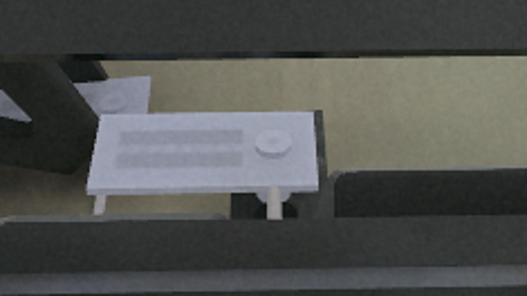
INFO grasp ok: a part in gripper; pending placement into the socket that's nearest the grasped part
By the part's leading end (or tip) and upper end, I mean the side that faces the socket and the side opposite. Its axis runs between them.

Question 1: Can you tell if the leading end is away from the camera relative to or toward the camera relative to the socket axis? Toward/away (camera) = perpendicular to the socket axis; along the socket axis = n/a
away

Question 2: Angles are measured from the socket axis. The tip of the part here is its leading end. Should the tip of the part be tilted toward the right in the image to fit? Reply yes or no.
yes

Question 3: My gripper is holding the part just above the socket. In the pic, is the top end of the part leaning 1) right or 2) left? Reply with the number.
1

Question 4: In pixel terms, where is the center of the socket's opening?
[275, 216]

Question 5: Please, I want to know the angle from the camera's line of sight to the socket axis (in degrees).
47 degrees

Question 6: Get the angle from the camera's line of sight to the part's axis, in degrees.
48 degrees

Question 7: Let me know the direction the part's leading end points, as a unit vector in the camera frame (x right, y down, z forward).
[-0.01, 0.83, 0.56]

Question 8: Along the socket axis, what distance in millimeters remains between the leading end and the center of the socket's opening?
3.1 mm

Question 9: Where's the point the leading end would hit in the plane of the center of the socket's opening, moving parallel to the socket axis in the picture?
[275, 205]

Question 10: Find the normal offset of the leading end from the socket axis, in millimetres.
2.8 mm

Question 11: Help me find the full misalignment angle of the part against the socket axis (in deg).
5 degrees
